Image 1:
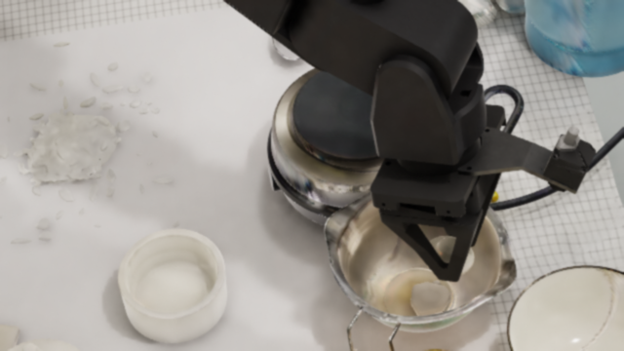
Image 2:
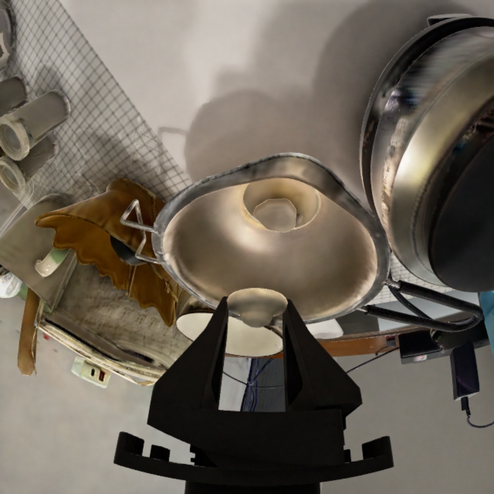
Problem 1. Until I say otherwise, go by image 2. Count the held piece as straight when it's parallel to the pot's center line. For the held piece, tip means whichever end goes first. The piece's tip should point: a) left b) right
b
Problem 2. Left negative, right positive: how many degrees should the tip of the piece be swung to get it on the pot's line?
8.6°
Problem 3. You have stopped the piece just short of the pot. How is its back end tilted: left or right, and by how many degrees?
Right, 8.6°
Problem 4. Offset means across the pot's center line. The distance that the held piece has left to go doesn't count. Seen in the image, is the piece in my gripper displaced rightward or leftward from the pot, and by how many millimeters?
Leftward, 4.3 mm
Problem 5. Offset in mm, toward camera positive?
-22.4 mm
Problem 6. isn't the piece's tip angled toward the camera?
yes
